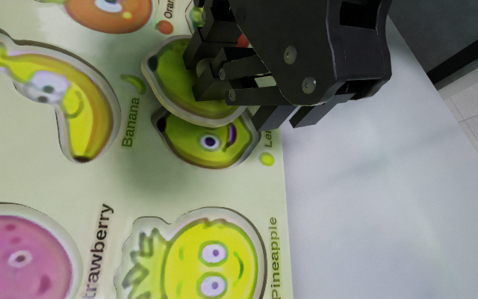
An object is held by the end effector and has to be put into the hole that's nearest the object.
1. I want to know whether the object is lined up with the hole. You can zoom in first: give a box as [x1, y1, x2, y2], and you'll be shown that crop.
[70, 0, 300, 230]
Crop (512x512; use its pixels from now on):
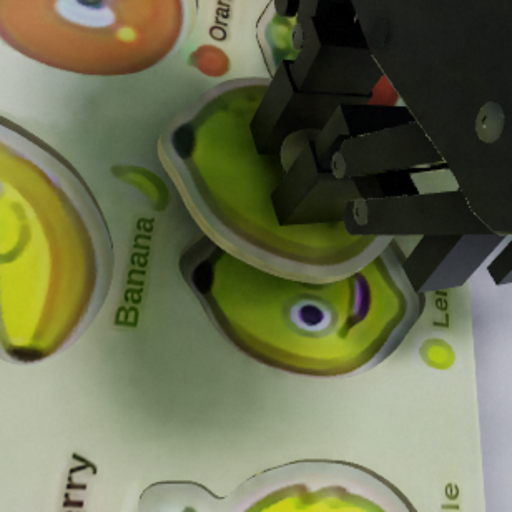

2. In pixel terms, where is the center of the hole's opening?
(311, 277)

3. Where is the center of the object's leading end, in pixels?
(291, 182)

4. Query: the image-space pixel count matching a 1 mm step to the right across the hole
4.3

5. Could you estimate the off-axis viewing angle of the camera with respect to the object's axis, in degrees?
37.7 degrees

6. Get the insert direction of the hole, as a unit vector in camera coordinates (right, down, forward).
[-0.35, 0.37, 0.86]

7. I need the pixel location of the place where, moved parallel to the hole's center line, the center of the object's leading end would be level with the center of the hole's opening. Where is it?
(281, 209)

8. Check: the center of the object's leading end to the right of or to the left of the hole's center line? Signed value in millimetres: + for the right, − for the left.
-13.2

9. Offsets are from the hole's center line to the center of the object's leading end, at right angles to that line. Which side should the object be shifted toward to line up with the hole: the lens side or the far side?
the lens side

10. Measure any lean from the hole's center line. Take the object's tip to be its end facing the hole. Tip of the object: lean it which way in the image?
Right

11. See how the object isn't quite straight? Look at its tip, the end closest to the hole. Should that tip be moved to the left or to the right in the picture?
Right
